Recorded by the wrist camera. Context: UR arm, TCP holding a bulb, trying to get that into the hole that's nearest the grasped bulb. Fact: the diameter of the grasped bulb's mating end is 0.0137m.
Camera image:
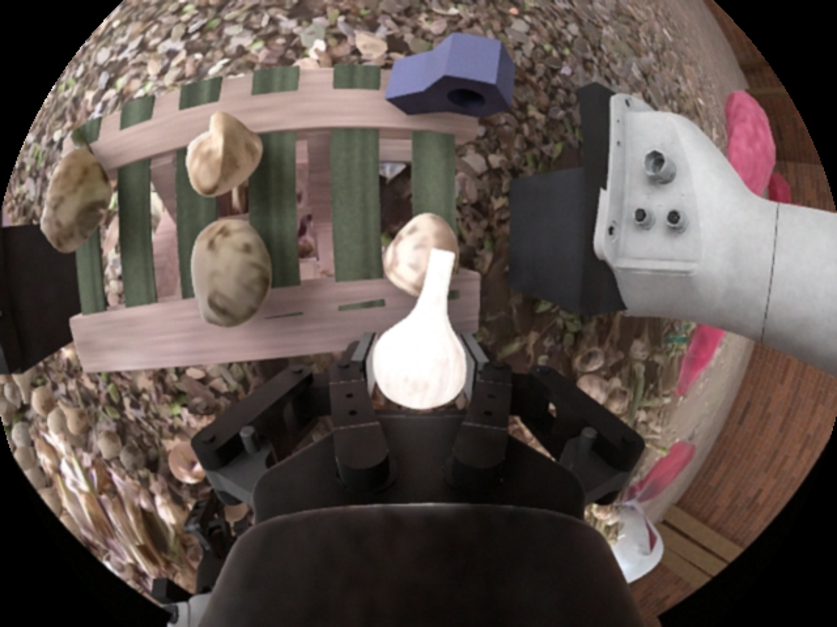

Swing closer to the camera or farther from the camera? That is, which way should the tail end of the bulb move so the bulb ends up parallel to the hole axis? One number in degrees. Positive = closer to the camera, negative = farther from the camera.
1

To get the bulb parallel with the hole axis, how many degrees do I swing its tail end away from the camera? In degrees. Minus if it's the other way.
-1

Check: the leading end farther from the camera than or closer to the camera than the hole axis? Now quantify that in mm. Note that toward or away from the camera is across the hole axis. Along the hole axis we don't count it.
Closer, 0.1 mm

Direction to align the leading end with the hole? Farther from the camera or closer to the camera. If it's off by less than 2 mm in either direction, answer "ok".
ok

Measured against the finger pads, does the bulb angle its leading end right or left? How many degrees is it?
Right, 10°
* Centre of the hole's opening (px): (466, 98)
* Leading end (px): (443, 250)
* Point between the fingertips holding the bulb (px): (417, 352)
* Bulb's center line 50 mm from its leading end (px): (422, 351)
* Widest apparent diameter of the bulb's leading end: 24 px
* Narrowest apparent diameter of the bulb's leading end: 0 px
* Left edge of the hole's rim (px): (446, 95)
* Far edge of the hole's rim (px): (464, 107)
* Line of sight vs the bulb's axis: 90°
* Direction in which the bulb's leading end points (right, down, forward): [0.19, -0.96, -0.22]
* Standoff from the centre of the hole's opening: 78.5 mm
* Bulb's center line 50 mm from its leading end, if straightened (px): (423, 352)
